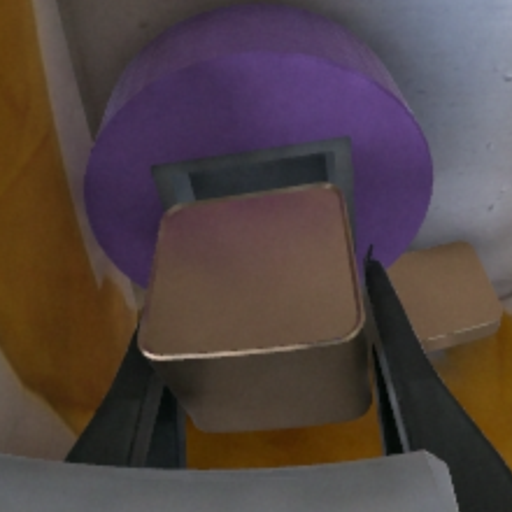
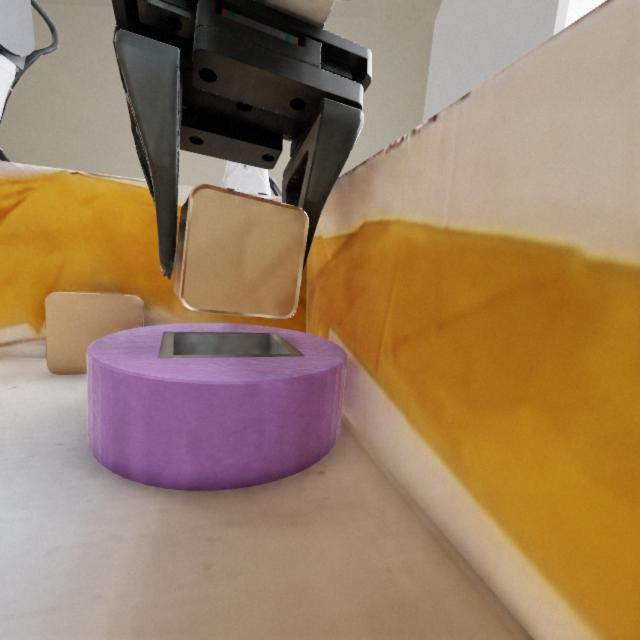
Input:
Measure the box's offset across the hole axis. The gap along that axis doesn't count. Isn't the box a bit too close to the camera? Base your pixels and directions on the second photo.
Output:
Yes
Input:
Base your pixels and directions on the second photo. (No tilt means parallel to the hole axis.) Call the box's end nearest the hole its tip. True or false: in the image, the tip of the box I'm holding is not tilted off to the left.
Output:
False
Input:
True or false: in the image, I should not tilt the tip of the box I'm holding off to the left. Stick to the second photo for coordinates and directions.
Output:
True
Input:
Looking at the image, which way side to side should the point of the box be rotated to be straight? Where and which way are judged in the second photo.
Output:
Right
